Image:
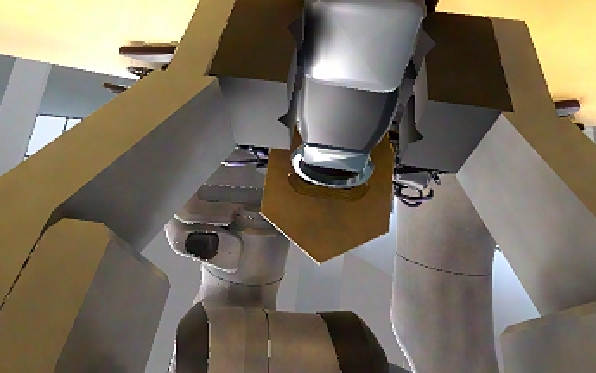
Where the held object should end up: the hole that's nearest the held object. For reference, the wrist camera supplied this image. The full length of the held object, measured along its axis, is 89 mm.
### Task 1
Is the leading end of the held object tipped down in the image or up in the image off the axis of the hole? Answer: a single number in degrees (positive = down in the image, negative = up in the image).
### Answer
26
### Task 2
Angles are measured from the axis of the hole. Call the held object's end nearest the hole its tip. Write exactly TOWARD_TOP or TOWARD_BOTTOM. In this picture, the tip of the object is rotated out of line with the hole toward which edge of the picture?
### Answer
TOWARD_BOTTOM
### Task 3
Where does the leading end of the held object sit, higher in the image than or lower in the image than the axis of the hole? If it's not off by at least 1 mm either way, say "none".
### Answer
none
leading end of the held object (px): (328, 183)
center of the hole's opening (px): (328, 182)
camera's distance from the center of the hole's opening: 11.9 cm
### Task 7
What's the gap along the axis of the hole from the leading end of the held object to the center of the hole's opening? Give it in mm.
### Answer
Unclear when looking along the axis: roughly 0 to 12 mm. A side view would help.
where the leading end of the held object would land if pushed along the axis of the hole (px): (328, 182)
